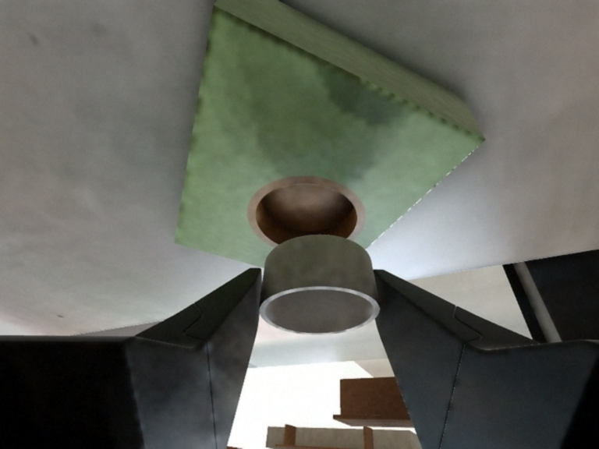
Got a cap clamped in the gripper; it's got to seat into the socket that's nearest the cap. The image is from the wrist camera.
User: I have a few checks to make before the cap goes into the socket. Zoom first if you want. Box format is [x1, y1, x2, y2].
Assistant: [150, 110, 390, 350]
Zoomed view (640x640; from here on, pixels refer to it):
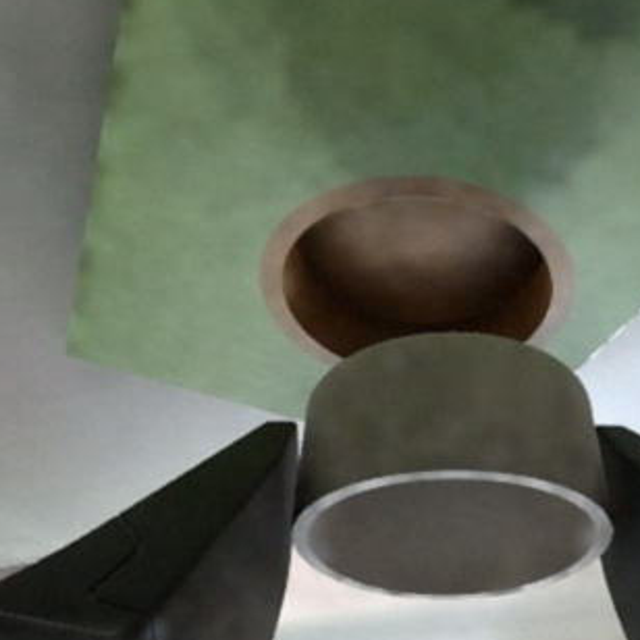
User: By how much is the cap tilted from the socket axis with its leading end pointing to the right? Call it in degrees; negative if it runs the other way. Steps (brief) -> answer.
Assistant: Leading end at [447, 407]
10 mm back along its center line: [449, 474]
If it were straight, that would be at [444, 473]
The difference has a component of 4.5 px to the right
At about 7.81 px/mm, that's 4.5 / 7.81 = 0.6 mm
Its back end leans asin(0.6 / 10) = 3° that way, so its leading end points to the left
Answer: -3
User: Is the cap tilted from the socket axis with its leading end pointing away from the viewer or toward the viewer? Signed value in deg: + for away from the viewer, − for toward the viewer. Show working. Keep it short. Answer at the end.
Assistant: If it were straight, the cap would be seen about 58° from end-on
It's seen about 59° from end-on
Its back end leans 59 - 58 = 1° away from the viewer, so its leading end points toward the viewer
Answer: -1
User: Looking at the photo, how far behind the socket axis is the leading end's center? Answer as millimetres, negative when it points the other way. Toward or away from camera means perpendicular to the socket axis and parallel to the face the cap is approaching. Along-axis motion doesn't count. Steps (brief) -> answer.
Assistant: Leading end at [447, 407], socket at [416, 298]
Gap along the axis ≈ 19.2 mm
Pushed straight in, it lands at [452, 299]
Its miss has a component of 0.7 px toward the viewer
Scale that way ≈ 4.24 px/mm
Offset = 0.7 / 4.24 = 0.2 mm
Answer: -0.2
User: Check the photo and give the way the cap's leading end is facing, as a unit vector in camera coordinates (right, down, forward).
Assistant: [0.02, -0.78, 0.62]
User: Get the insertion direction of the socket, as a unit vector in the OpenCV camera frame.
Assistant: [0.08, -0.77, 0.63]
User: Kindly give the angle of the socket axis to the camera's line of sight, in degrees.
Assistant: 50 deg
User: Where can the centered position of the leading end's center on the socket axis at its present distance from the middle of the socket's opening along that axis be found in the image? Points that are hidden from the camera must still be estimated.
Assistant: [408, 405]
